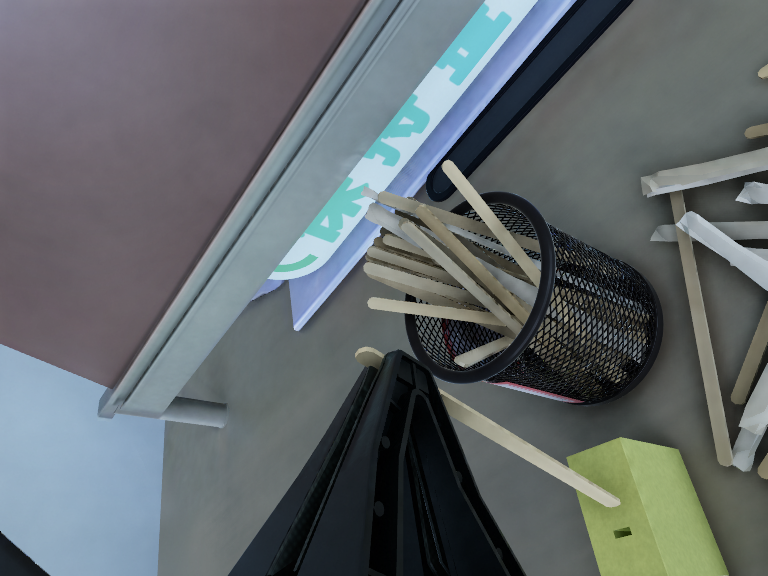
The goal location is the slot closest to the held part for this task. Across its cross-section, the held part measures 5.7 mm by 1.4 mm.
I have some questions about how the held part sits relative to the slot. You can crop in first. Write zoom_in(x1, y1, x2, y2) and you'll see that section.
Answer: zoom_in(540, 440, 650, 550)
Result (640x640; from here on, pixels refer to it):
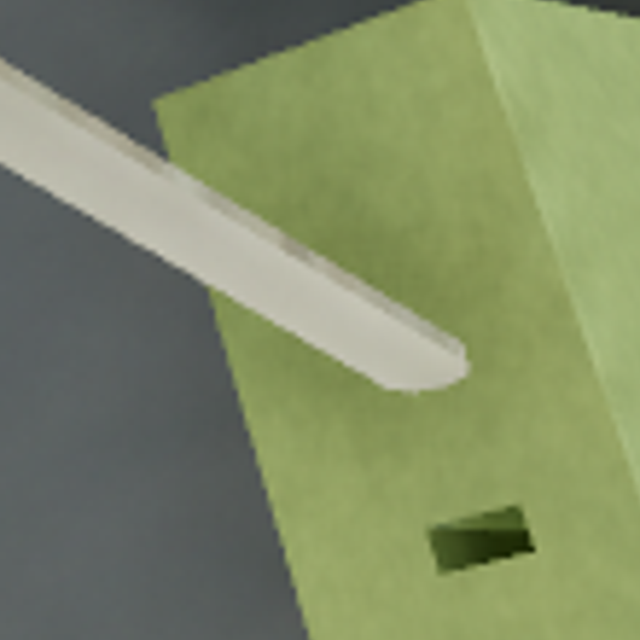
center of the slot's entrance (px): [479, 539]
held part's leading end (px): [441, 375]
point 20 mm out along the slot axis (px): [309, 534]
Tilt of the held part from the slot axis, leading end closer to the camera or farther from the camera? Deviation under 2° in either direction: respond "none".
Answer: farther
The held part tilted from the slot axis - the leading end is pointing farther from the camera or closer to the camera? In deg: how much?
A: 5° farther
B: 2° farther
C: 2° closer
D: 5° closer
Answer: A
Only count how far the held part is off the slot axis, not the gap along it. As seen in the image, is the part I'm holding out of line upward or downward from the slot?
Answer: upward
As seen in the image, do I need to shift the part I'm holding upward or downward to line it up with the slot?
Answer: downward
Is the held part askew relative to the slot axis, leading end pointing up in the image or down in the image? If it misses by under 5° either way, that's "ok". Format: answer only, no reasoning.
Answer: down
